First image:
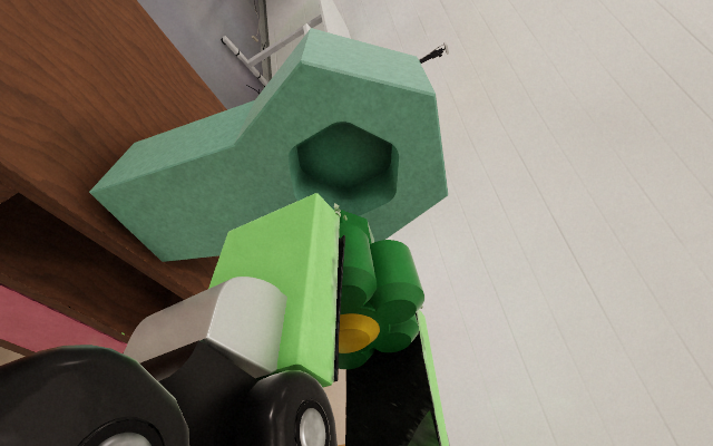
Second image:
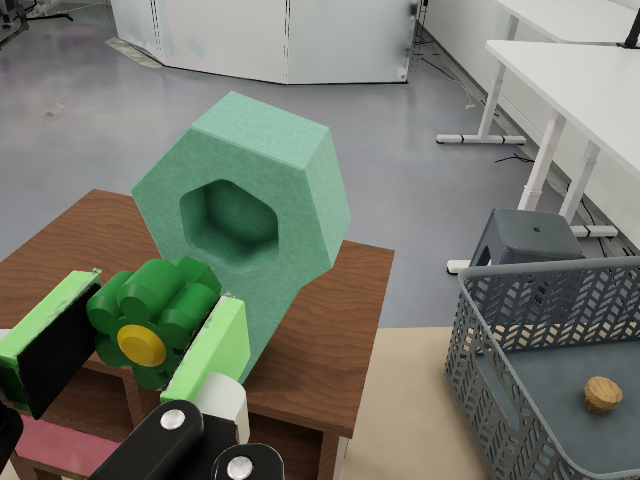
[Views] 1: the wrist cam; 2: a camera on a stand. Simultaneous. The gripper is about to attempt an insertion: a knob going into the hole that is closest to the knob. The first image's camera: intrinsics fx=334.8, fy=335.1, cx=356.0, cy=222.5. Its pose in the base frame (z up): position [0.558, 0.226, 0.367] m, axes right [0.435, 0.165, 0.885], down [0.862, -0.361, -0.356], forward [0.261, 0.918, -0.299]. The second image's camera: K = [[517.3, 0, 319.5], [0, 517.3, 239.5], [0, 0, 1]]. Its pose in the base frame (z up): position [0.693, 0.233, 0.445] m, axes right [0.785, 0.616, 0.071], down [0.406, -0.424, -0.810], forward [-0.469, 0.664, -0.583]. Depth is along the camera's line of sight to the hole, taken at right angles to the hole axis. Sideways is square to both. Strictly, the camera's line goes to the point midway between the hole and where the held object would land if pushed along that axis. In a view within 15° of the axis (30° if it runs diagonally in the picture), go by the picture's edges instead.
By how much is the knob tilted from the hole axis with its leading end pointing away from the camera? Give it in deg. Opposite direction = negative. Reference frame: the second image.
4.4
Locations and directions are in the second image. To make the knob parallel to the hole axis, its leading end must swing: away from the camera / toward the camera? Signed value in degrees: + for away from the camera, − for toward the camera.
-4.4
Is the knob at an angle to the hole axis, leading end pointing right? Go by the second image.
Yes
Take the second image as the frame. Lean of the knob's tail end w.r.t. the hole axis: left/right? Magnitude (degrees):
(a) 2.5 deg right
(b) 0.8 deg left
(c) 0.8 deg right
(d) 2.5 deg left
d
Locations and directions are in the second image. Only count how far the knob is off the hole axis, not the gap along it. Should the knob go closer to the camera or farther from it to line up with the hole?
Closer
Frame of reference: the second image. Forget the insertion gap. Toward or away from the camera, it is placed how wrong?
Too far away from the camera
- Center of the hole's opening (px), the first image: [344, 176]
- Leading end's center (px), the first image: [338, 237]
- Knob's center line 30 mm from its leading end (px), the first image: [346, 325]
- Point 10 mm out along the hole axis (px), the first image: [344, 193]
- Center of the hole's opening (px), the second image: [229, 229]
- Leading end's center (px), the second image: [192, 283]
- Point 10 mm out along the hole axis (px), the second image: [218, 244]
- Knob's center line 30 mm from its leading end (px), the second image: [145, 341]
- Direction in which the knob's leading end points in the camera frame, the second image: [0.24, -0.48, 0.84]
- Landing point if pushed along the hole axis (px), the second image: [228, 233]
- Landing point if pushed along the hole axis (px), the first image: [339, 177]
